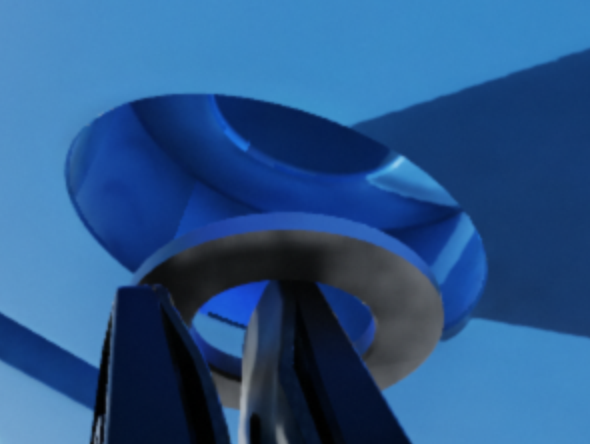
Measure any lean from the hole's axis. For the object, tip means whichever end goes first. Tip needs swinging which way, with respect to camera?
Toward the camera.
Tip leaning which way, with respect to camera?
Away from the camera.
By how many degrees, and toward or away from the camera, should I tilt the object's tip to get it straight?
10 degrees, toward the camera.
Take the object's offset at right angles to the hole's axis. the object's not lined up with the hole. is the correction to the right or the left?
to the left
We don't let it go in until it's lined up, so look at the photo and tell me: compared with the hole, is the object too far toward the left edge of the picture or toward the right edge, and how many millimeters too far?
Toward the right edge, 3 mm
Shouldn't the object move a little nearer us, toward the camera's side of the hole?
Yes
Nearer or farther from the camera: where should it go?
nearer
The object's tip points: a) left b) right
a
